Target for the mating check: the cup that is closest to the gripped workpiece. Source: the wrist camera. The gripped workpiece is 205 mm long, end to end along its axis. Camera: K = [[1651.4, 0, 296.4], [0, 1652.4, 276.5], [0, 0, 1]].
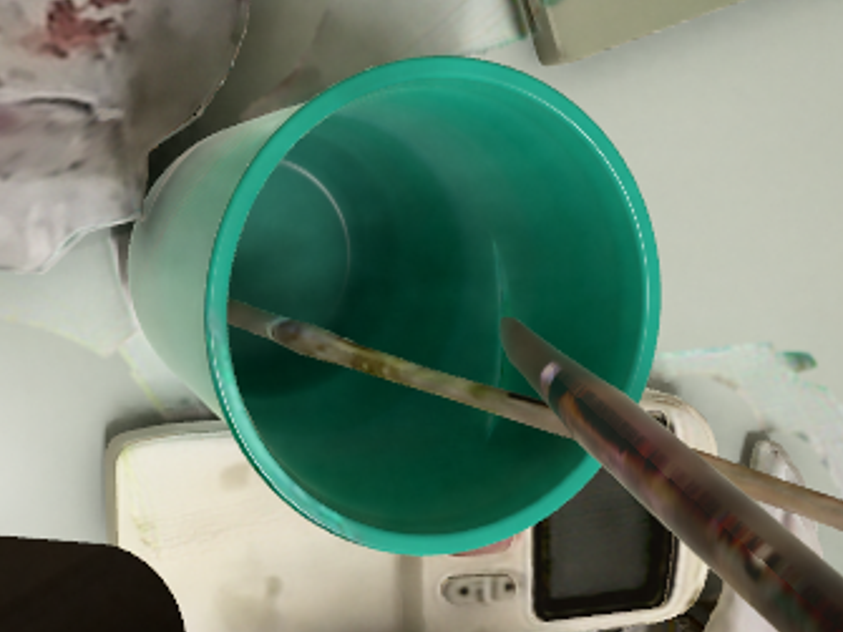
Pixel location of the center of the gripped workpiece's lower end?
(504, 331)
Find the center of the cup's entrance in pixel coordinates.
(442, 308)
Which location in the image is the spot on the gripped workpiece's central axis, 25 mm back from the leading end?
(539, 362)
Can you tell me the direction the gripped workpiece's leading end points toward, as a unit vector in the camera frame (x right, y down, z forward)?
[-0.09, -0.16, 0.98]
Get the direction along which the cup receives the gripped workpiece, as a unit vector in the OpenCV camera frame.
[-0.28, -0.07, 0.96]
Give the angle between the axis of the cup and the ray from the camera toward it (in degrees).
22.0°
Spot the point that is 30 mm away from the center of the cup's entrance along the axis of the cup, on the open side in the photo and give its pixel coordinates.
(511, 325)
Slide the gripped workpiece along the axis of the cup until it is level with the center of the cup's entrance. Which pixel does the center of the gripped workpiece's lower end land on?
(463, 321)
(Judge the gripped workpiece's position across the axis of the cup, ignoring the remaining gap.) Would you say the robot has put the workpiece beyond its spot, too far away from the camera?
Yes
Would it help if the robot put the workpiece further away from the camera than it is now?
No
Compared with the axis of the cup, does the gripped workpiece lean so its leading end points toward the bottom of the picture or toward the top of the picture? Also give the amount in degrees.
up, 7.4°
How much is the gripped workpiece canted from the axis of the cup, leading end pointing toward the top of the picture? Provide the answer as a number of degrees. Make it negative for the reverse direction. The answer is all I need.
+7.4
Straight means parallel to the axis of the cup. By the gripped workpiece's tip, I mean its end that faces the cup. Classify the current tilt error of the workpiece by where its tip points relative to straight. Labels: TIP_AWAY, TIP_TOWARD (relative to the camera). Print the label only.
TIP_AWAY
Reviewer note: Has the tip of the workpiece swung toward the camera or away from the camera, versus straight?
The tip has swung 9.6° away from the camera.
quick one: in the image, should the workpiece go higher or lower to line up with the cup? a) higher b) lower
a
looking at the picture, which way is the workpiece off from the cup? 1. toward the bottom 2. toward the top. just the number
1
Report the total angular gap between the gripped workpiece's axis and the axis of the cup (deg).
12.1°
